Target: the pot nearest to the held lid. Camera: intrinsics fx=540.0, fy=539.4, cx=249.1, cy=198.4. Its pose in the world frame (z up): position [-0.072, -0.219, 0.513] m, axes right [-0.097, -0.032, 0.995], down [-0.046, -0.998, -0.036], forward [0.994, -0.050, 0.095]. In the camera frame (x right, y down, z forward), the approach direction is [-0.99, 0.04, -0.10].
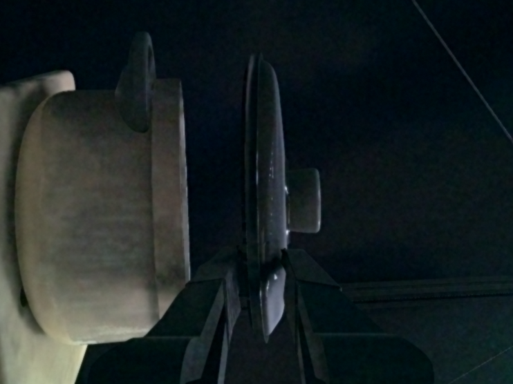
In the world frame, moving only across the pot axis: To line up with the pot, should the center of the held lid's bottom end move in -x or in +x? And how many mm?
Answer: Hard to tell from this view: somewhere between 4.0 mm -x and 21.0 mm +x. I'd look again from closer, or from another side.
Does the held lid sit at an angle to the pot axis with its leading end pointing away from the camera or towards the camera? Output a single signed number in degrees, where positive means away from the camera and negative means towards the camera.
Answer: 10
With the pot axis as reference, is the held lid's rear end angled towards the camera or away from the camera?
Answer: towards
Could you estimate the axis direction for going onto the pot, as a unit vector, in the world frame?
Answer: [0.00, 0.00, -1.00]
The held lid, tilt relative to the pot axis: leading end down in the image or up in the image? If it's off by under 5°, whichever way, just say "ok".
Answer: ok
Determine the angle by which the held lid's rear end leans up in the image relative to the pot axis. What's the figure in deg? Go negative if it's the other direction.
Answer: -1
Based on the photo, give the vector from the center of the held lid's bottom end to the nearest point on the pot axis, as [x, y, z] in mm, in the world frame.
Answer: [9.8, -5.8, 0.0]
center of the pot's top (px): (186, 212)
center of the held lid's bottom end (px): (252, 198)
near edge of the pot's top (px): (182, 214)
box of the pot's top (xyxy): [179, 78, 191, 346]
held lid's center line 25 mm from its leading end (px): (311, 196)
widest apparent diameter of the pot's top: 268 px
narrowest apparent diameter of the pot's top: 6 px
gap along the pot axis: 28.6 mm
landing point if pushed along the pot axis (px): (185, 200)
